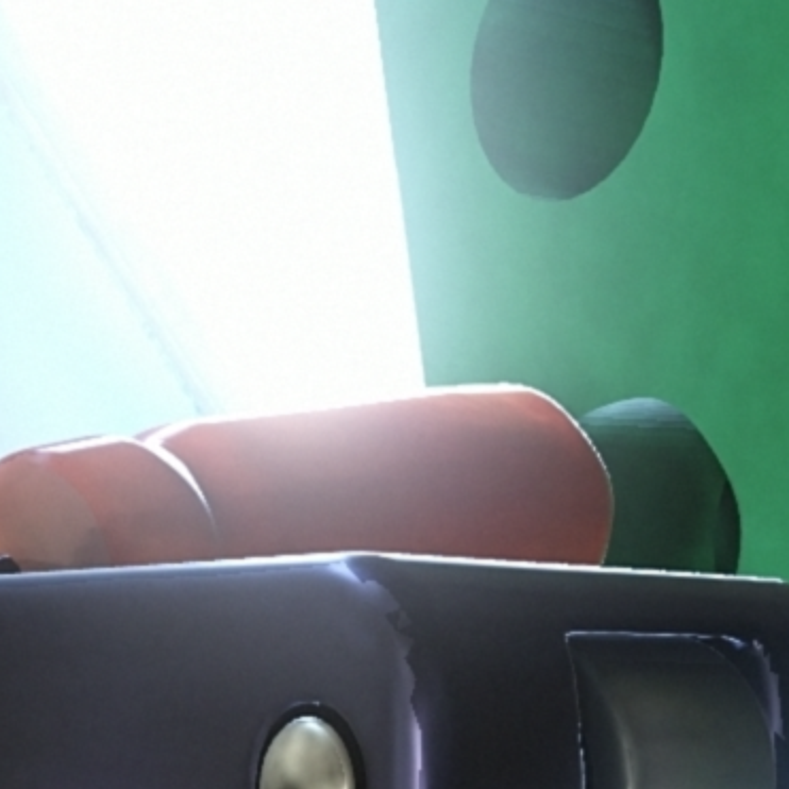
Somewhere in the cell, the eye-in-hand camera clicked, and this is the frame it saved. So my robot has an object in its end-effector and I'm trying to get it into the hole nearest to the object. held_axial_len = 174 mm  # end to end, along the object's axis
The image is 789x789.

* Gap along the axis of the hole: 10.7 mm
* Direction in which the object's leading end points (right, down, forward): [0.55, -0.11, 0.82]
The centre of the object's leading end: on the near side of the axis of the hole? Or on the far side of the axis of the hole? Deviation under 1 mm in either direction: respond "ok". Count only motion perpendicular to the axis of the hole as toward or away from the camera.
Far side
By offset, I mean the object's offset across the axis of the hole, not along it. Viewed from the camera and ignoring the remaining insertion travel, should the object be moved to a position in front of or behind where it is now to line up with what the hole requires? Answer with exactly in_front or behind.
in_front
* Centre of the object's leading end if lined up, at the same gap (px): (572, 542)
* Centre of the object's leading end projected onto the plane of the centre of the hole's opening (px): (577, 508)
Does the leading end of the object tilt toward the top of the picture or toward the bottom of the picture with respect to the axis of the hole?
Up
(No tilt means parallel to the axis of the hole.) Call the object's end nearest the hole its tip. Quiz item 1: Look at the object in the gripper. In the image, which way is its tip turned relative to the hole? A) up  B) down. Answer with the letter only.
A
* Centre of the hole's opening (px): (629, 541)
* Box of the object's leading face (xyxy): [428, 392, 619, 621]
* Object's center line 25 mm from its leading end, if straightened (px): (371, 508)
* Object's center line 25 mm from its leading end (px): (403, 525)
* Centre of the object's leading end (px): (520, 508)
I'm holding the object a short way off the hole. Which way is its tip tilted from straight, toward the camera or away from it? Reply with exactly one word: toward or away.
away
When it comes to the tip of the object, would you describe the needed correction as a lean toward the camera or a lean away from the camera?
Toward
